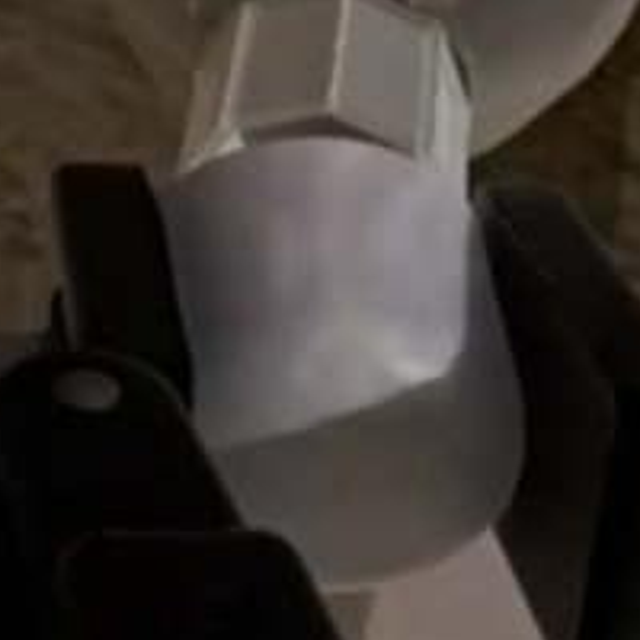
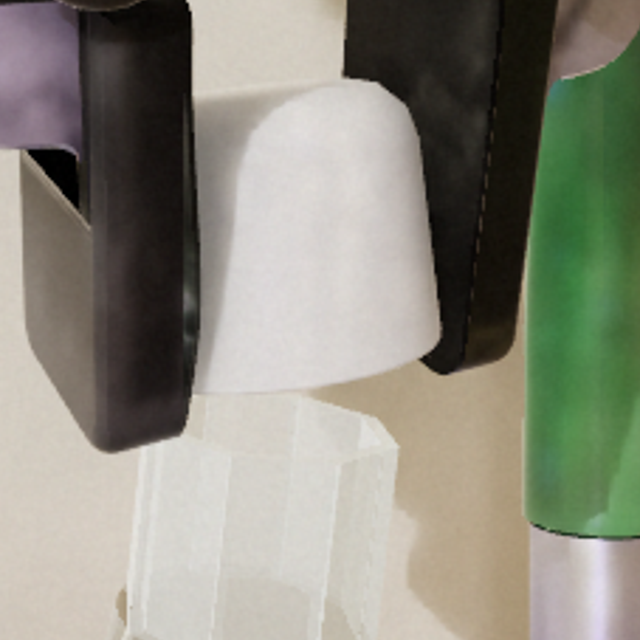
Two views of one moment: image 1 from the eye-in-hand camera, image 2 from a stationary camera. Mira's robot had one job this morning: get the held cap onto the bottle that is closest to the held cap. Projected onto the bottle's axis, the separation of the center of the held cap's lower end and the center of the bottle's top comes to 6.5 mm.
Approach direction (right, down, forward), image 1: [0.26, -0.55, 0.80]
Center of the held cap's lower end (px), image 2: (279, 349)

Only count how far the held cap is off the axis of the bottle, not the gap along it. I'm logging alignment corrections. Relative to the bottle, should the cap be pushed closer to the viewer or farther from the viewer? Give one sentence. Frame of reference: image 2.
It should be pushed closer to the viewer.

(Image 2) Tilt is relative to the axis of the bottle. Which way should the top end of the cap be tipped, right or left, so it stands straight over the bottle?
It should be tipped right.

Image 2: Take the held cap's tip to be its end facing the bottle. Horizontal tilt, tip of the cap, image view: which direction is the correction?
Left
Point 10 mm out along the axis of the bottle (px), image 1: (304, 294)
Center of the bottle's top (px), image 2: (269, 422)
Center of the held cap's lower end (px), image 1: (300, 270)
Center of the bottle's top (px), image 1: (314, 216)
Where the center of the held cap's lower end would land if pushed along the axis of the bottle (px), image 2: (271, 420)
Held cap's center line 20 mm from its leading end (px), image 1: (334, 466)
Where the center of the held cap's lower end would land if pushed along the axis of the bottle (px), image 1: (308, 220)
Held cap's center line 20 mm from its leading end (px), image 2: (254, 126)

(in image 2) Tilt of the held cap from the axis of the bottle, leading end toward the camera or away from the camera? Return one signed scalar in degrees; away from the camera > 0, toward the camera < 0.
3

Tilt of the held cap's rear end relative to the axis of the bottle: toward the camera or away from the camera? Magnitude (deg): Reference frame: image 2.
Toward, 3°

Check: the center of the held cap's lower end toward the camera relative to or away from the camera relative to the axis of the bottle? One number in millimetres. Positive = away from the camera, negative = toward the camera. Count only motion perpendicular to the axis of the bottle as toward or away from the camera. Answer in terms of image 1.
0.5

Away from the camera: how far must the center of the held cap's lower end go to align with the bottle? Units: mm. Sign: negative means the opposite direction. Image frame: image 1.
-0.5
